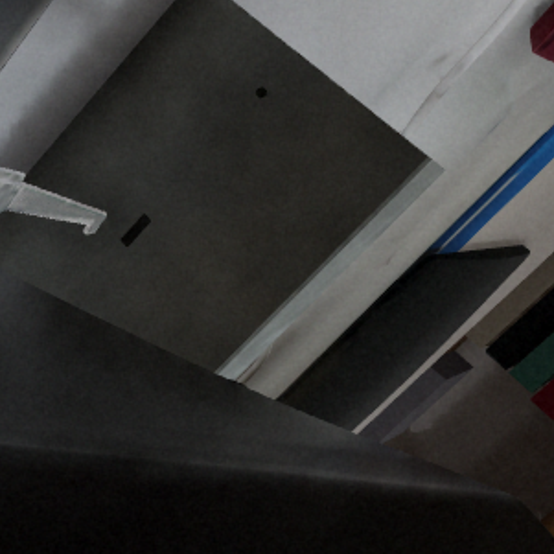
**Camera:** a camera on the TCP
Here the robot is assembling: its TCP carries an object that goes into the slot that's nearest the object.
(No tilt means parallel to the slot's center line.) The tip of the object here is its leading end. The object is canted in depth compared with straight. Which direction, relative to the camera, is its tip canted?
Toward the camera

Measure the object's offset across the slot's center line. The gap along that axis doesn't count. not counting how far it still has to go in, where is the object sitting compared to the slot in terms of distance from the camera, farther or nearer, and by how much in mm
farther, 3.1 mm

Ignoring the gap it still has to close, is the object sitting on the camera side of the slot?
No
